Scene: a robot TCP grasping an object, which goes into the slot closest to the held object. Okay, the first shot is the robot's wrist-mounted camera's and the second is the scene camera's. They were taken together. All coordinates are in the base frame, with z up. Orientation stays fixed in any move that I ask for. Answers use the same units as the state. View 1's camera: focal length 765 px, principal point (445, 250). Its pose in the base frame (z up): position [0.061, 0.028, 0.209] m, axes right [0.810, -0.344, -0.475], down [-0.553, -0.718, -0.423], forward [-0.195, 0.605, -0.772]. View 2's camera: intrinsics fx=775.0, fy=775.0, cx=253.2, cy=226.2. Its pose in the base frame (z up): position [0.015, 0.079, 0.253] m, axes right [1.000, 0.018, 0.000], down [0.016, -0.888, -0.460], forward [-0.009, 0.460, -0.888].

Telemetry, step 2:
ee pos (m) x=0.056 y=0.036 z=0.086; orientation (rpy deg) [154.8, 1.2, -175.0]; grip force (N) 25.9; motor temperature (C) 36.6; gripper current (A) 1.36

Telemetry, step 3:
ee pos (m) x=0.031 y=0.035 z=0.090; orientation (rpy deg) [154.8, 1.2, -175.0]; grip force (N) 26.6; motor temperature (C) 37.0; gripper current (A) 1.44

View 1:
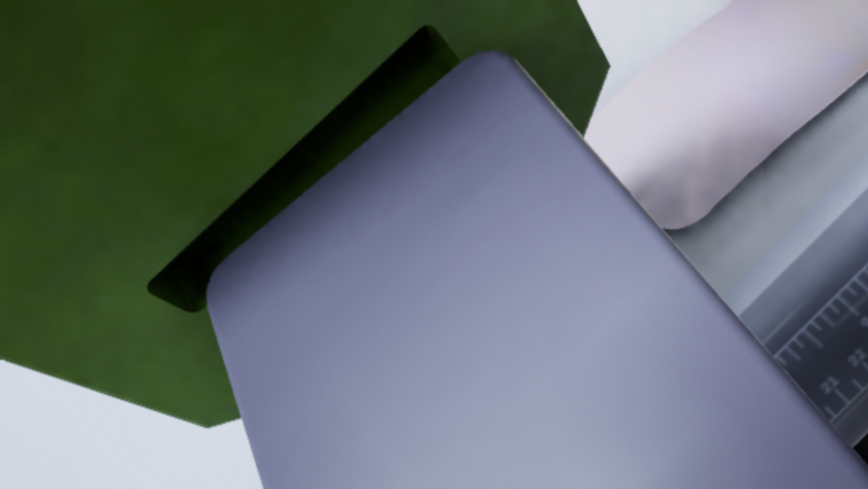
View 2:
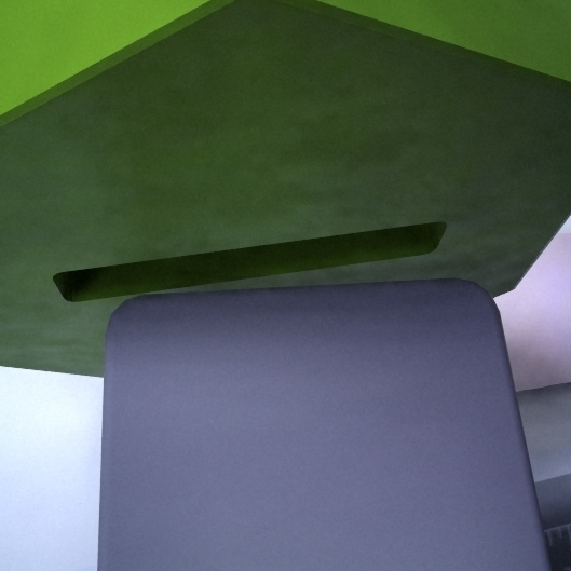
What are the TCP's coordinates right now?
x=0.031 y=0.035 z=0.090

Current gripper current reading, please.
1.44 A

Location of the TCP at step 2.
x=0.056 y=0.036 z=0.086

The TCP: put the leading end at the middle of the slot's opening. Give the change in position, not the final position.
x=-0.010 y=0.006 z=0.002
